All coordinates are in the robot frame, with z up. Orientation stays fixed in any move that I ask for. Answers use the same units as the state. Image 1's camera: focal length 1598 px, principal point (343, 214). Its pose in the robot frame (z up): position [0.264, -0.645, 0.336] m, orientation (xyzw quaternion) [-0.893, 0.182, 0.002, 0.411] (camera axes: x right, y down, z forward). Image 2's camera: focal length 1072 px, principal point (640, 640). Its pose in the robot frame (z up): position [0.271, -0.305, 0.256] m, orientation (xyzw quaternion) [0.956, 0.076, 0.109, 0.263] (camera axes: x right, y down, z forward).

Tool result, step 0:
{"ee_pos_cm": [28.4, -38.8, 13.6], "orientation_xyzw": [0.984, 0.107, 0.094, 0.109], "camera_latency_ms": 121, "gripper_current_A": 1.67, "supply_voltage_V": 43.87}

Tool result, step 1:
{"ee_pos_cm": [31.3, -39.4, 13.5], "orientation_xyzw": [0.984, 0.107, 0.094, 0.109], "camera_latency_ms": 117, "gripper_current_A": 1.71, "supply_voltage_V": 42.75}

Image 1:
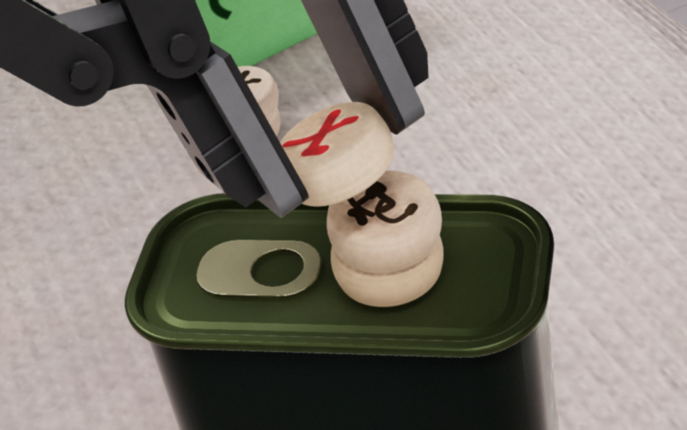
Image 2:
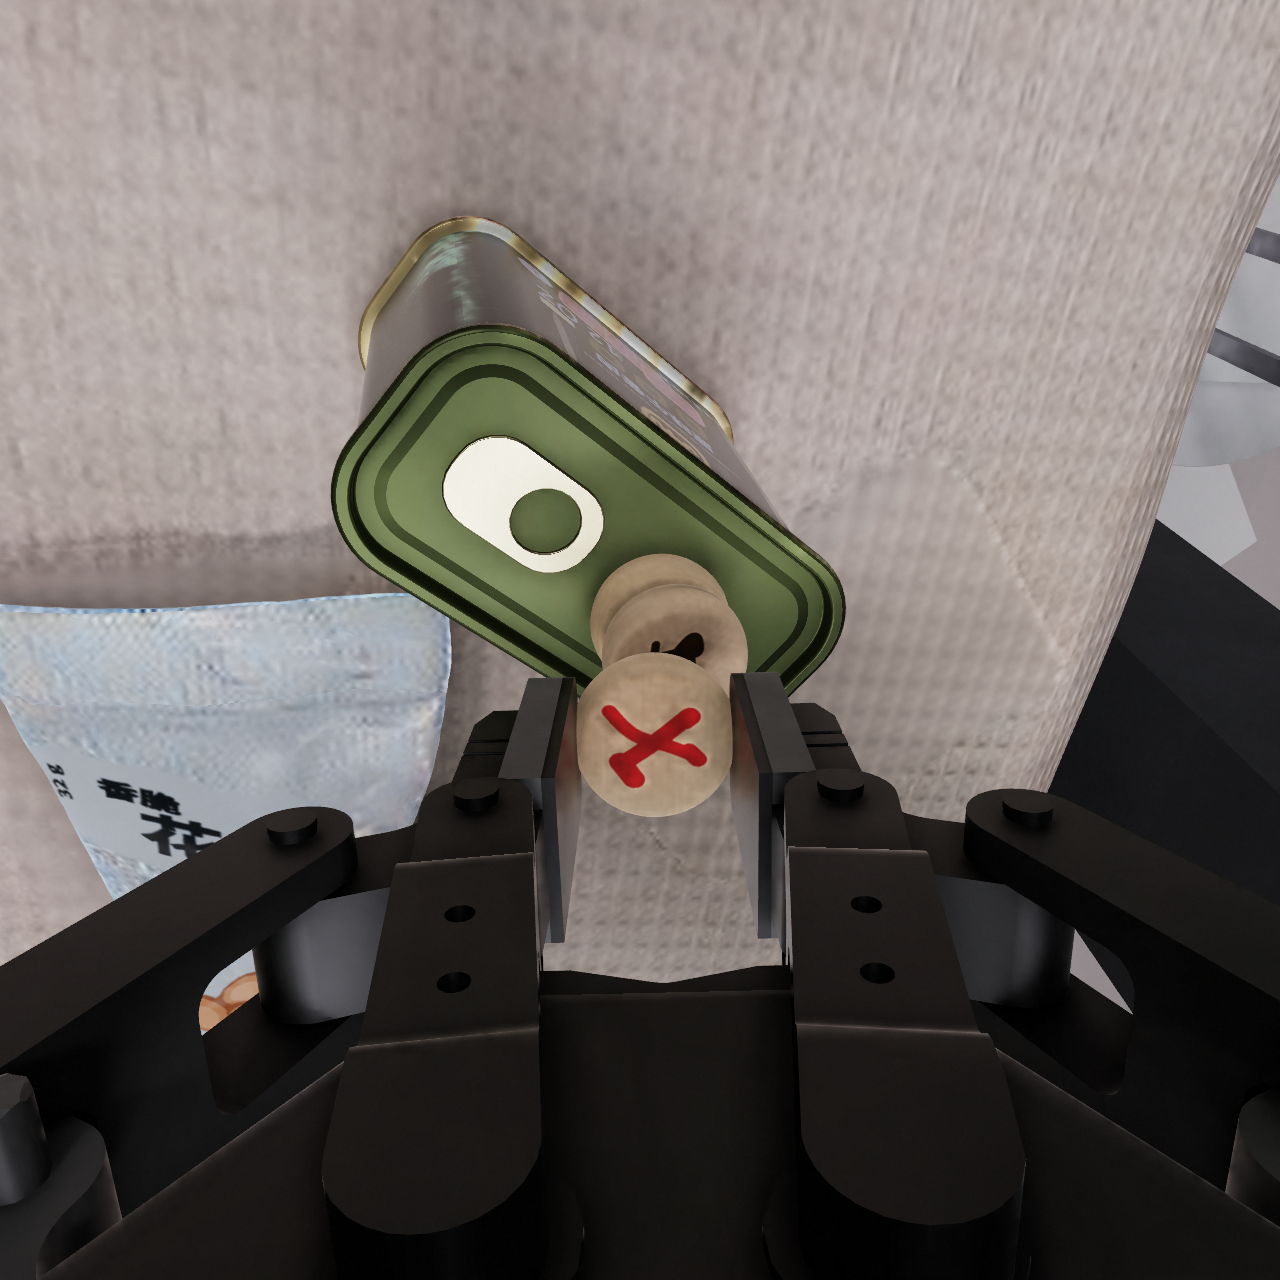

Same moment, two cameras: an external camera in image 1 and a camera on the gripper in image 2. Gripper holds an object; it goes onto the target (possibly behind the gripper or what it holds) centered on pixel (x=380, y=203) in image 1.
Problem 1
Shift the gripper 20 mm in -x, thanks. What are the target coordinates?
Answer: [29.3, -39.4, 13.5]
